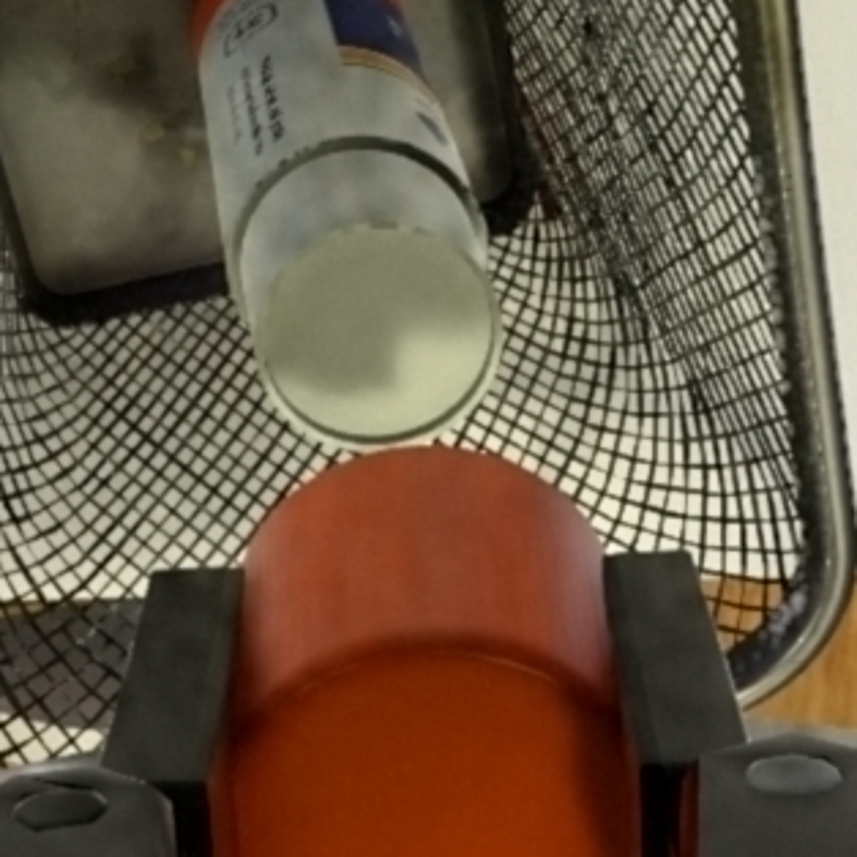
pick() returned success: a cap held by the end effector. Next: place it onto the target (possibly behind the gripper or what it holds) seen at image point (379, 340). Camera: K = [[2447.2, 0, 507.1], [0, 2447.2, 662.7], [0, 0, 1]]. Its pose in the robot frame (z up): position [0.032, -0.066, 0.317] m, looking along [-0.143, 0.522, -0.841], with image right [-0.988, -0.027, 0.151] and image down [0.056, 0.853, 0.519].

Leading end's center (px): (426, 614)
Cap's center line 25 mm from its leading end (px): (434, 821)
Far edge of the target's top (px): (407, 449)
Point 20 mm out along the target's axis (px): (403, 432)
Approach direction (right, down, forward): [-0.15, -0.52, 0.84]
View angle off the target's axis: 24.7°
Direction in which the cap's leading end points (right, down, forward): [-0.05, -0.53, 0.84]
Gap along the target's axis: 65 mm
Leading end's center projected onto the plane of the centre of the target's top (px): (340, 266)
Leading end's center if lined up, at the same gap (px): (474, 701)
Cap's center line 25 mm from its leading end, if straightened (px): (475, 815)
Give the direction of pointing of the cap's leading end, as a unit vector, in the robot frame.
[-0.10, -0.01, -0.99]
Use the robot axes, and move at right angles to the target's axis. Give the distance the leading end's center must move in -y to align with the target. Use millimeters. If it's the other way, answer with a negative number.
-8
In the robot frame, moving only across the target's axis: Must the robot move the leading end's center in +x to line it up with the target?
No
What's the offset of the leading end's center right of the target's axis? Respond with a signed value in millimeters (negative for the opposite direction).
-2
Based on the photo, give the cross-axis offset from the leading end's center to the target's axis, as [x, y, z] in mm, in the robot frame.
[-3.6, 7.6, 0.0]
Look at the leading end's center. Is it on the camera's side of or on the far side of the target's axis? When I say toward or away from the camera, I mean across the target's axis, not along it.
Camera's side
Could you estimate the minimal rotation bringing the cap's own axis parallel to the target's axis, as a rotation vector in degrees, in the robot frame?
[1, -6, 0]
